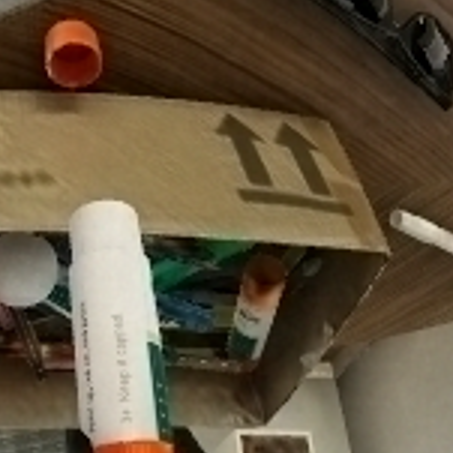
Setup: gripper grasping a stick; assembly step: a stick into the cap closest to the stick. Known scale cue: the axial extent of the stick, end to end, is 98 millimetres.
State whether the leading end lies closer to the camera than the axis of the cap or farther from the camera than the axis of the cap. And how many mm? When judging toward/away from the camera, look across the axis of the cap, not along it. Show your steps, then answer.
Leading end at (103, 221), cap at (74, 65)
Gap along the axis ≈ 103.8 mm
Pushed straight in, it lands at (82, 67)
Its miss has a component of 3.3 px farther from the camera
Scale that way ≈ 1.77 px/mm
Offset = 3.3 / 1.77 = 1.9 mm
Answer: 1.9 mm farther
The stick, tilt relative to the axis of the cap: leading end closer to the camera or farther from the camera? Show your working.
If it were straight, the stick would be seen about 46° from end-on
It's seen about 55° from end-on
Its rear end leans 55 - 46 = 9° farther from the camera, so its leading end points closer to the camera
Answer: Closer
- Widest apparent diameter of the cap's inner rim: 51 px
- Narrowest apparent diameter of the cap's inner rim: 42 px
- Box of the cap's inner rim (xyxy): [49, 43, 99, 85]
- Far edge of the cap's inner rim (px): (77, 85)
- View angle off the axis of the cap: 30°
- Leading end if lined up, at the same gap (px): (92, 218)
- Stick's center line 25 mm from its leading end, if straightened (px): (109, 277)
